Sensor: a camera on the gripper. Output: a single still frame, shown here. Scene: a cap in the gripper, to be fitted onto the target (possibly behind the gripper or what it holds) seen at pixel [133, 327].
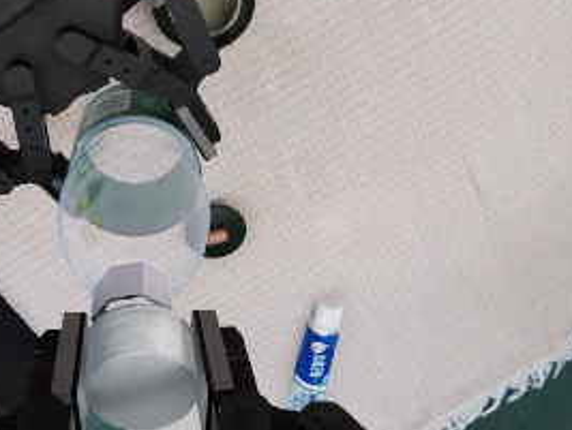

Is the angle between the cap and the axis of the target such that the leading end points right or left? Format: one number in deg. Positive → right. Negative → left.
0
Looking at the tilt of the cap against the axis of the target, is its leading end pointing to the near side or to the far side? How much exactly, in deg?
0 degrees
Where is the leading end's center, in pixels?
(140, 346)
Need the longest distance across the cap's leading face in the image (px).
112
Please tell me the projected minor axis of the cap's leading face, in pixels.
82
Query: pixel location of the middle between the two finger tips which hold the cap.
(140, 348)
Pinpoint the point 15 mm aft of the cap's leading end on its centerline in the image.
(141, 379)
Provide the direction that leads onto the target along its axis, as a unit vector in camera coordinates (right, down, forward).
[-0.06, -0.36, 0.93]
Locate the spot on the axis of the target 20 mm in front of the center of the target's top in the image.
(134, 370)
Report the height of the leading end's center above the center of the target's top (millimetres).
6.5
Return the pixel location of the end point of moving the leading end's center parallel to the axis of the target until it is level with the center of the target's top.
(140, 332)
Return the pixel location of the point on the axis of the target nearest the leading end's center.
(133, 340)
